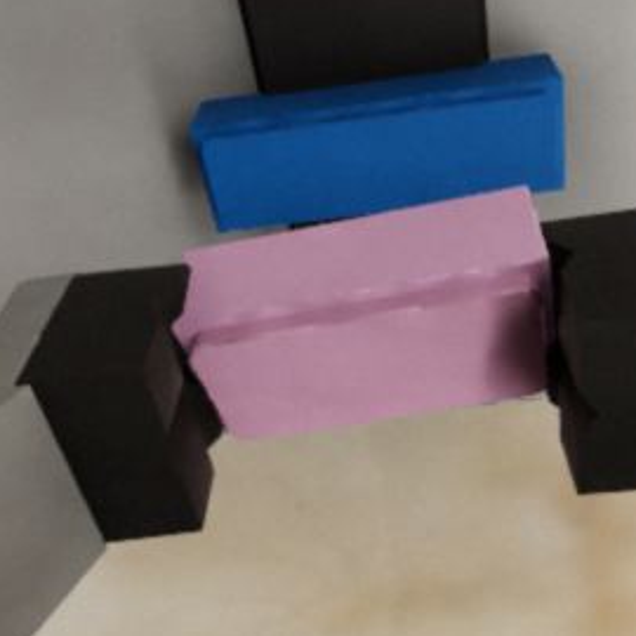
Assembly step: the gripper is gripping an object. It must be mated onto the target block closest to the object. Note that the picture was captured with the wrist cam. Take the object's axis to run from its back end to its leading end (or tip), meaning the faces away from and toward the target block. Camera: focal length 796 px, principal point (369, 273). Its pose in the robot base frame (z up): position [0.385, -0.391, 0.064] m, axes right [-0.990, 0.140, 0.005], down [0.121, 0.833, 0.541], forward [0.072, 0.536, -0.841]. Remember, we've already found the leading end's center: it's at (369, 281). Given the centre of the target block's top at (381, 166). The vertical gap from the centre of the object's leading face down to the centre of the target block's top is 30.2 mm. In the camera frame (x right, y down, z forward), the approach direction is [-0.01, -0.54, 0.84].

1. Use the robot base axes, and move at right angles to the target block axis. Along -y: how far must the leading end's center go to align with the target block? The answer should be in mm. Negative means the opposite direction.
-2

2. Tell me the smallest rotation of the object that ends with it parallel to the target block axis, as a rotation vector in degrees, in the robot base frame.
[10, 0, 0]

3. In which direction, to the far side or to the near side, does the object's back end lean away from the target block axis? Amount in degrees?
far side, 9.7°

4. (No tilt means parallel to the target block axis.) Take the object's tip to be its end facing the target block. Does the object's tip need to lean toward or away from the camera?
It needs to lean away from the camera.

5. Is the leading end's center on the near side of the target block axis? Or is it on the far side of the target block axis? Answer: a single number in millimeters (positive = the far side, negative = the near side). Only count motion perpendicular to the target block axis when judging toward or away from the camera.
-2

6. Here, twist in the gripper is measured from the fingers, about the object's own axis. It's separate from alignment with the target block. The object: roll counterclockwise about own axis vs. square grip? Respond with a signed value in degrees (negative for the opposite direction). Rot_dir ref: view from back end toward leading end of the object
5.2

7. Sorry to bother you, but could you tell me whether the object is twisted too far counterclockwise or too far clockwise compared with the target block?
Counterclockwise

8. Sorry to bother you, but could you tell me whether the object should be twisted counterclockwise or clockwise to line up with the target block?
Clockwise

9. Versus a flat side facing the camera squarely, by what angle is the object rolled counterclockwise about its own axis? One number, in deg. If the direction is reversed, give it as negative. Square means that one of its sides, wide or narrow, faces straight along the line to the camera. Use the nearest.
10.2

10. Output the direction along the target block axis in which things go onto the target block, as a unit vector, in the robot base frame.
[0.00, 0.00, -1.00]

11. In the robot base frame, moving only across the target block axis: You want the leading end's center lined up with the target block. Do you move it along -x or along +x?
-x

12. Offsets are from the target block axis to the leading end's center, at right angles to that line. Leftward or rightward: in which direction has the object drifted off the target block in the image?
Leftward

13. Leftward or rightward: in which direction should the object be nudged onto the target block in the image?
Rightward
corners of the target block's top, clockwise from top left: (194, 139), (558, 90), (560, 191), (221, 234)
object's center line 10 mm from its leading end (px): (373, 359)
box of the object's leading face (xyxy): [182, 184, 540, 362]
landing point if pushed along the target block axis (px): (368, 152)
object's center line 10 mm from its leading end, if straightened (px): (369, 345)
